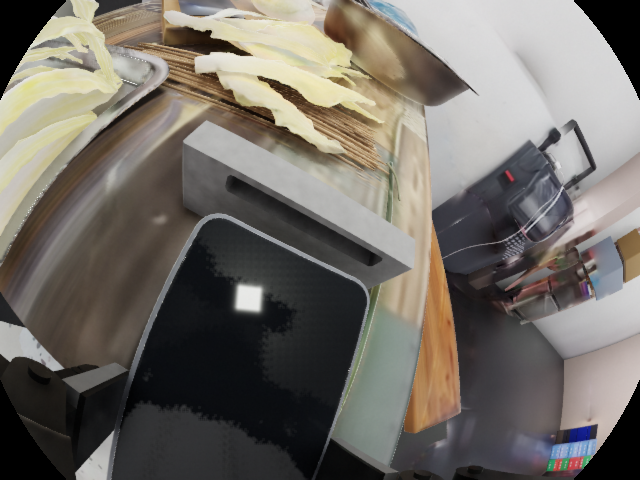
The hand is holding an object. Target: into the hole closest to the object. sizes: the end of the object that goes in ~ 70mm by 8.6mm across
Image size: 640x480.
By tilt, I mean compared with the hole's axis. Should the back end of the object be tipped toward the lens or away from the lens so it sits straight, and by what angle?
Toward the lens, 6°
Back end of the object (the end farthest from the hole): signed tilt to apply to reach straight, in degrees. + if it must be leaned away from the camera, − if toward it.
-6°
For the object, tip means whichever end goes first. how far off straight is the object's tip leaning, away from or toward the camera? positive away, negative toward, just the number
-6°
